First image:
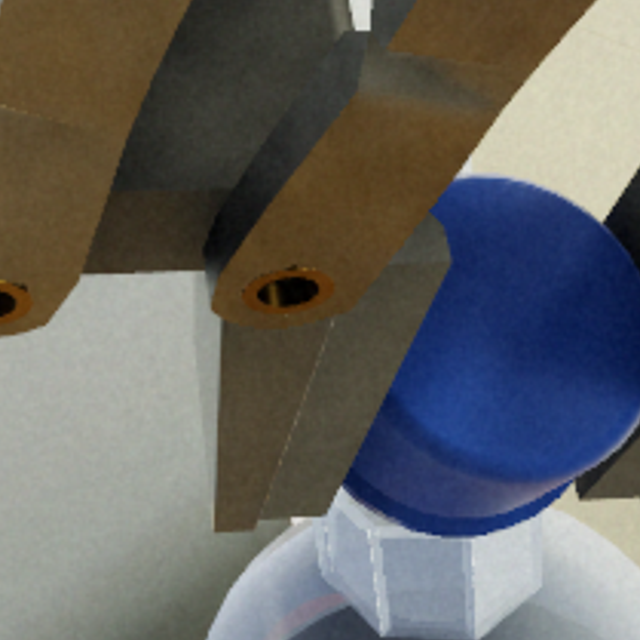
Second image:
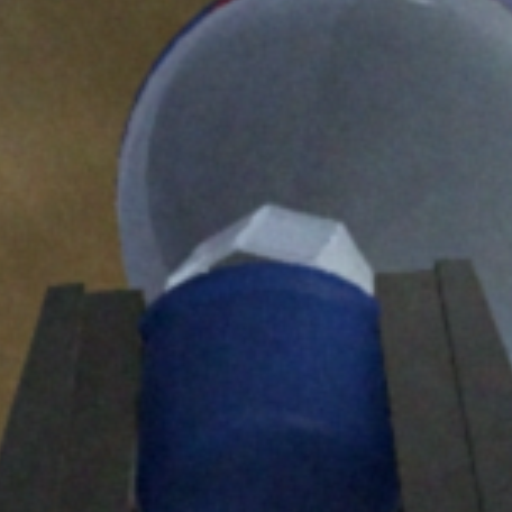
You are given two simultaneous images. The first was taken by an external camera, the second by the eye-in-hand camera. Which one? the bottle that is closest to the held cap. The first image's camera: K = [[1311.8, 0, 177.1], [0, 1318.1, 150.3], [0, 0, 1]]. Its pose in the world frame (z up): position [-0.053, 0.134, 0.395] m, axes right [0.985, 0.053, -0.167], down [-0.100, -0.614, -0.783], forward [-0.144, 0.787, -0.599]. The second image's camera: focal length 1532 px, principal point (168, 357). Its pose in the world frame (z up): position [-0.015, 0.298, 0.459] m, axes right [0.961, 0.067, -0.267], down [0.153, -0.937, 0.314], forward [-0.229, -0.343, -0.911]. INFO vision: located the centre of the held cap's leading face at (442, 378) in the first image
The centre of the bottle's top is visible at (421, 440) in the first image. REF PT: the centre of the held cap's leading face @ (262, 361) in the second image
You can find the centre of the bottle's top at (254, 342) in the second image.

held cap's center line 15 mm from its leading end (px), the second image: (266, 454)
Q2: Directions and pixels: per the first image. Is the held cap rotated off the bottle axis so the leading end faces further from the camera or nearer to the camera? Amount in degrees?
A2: further, 27.3°
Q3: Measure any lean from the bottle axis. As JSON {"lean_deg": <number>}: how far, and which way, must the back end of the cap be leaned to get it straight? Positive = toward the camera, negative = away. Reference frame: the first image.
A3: {"lean_deg": -27.3}
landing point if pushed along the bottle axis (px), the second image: (277, 338)
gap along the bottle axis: 9.1 mm
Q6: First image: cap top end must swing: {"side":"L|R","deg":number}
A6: {"side":"L","deg":15.8}
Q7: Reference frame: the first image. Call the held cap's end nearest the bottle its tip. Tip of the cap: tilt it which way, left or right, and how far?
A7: 15.8° to the right
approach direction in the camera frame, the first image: [0.17, 0.78, 0.60]
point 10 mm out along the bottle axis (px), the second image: (237, 366)
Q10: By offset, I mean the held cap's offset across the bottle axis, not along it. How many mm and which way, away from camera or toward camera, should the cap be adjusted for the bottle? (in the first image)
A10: 1.0 mm toward the camera.
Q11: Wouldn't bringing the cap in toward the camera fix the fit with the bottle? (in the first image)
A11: Yes
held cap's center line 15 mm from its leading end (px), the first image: (482, 339)
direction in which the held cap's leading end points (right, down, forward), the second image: [0.01, -0.73, 0.68]
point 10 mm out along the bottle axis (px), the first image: (416, 381)
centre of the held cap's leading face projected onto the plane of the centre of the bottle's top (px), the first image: (446, 432)
